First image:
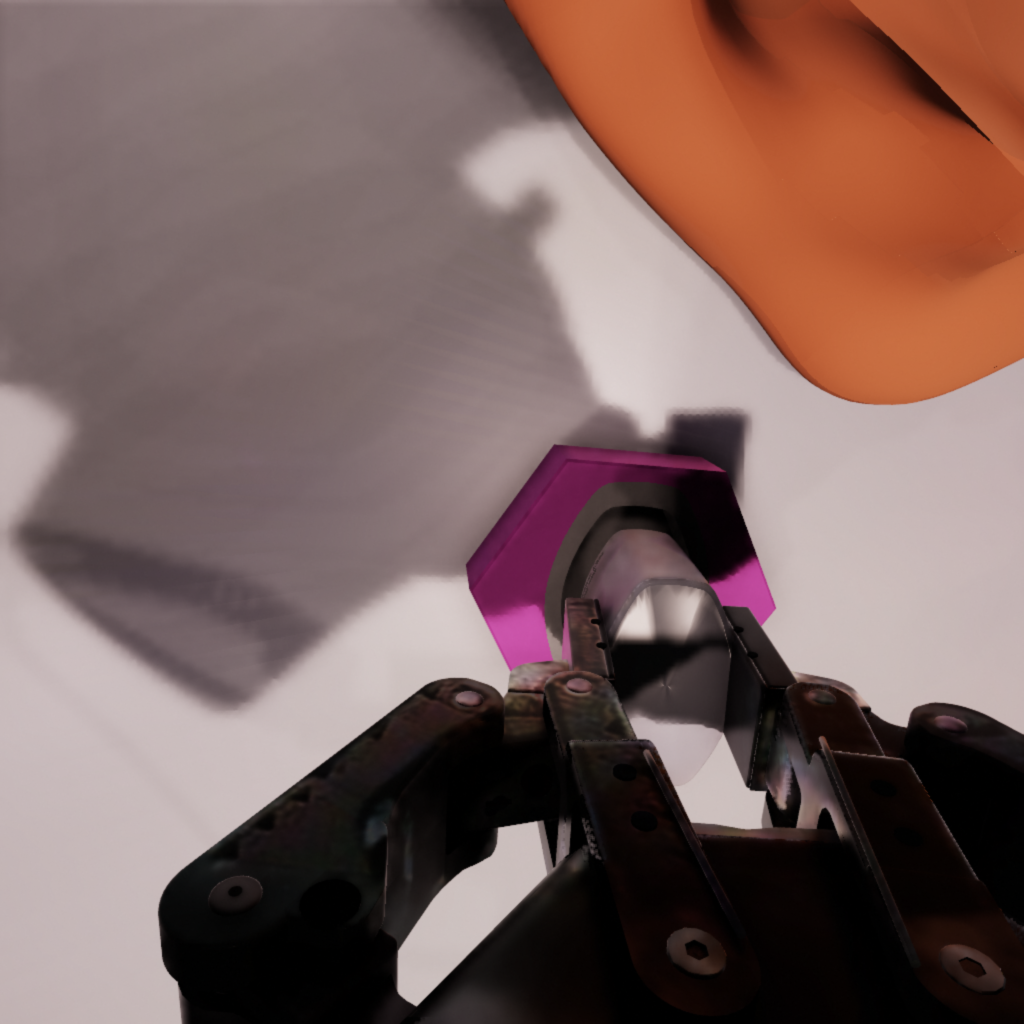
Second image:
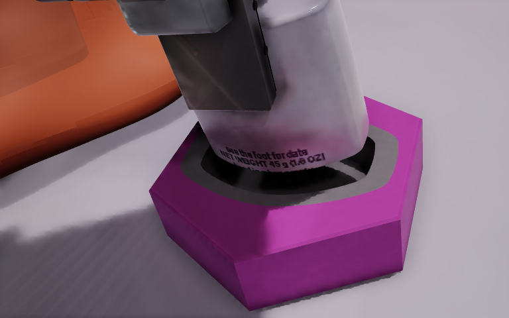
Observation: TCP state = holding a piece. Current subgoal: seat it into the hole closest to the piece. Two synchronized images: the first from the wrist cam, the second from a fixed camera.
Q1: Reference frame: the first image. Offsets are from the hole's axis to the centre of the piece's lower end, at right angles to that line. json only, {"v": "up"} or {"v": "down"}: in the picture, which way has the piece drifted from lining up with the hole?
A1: {"v": "down"}

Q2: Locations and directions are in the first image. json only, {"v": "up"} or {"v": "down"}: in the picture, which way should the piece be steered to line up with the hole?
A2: {"v": "up"}

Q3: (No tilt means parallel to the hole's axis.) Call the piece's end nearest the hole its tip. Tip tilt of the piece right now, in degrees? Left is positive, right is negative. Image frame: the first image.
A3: -7.0°

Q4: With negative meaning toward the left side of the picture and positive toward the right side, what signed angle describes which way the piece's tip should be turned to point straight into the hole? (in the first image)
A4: -7.0°

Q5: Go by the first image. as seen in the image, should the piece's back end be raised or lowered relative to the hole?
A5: it should be lowered.

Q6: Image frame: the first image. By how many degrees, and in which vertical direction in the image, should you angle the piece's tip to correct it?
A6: 5.2° up
